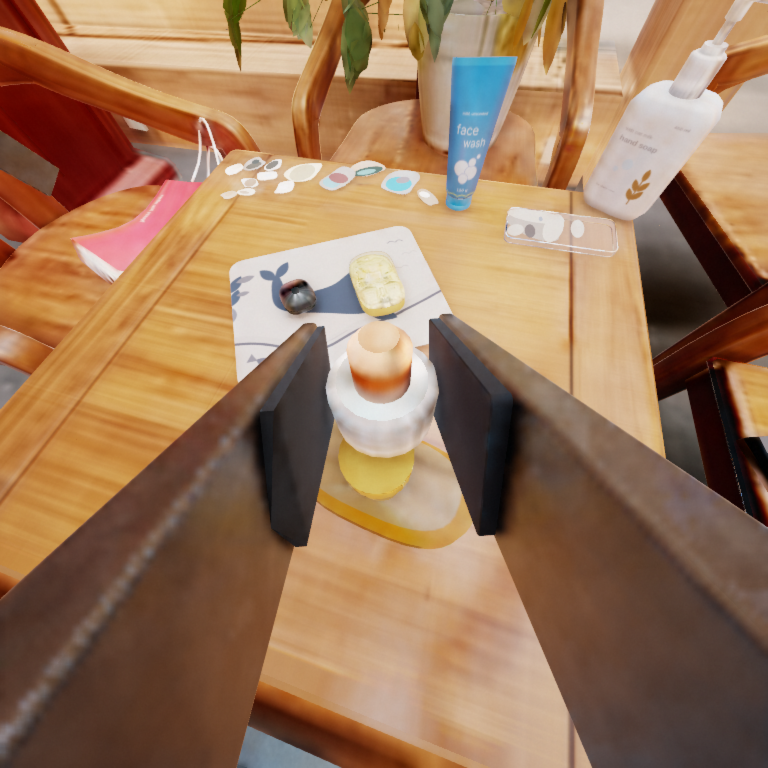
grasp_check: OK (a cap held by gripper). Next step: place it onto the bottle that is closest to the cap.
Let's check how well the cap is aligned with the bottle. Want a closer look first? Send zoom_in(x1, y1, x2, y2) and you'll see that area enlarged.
zoom_in(230, 290, 510, 570)
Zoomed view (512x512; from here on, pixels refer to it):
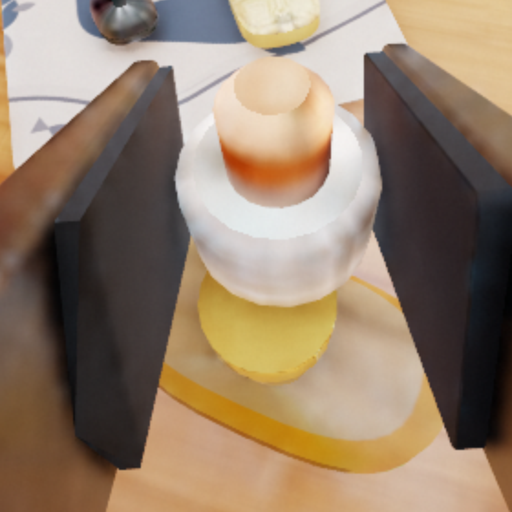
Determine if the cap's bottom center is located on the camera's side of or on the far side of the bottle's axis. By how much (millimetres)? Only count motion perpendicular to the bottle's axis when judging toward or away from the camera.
11.4 mm to the far side
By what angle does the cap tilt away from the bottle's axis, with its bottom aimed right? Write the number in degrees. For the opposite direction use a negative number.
-1.0
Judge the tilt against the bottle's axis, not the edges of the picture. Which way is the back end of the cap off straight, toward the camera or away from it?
Away from the camera, by 5.5°.
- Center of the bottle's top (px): [267, 299]
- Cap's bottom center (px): [282, 221]
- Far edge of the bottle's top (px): [257, 233]
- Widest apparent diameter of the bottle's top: 142 px
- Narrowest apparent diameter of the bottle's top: 137 px
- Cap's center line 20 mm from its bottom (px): [277, 158]
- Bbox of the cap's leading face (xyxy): [194, 149, 370, 306]
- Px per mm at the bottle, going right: 5.6
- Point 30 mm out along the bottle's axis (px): [253, 244]
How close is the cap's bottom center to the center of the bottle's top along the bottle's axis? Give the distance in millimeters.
Unclear from nearly end-on: about 0 to 11 mm. A look from the side would help.
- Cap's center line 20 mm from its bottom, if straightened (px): [277, 170]
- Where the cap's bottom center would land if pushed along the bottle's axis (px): [283, 235]
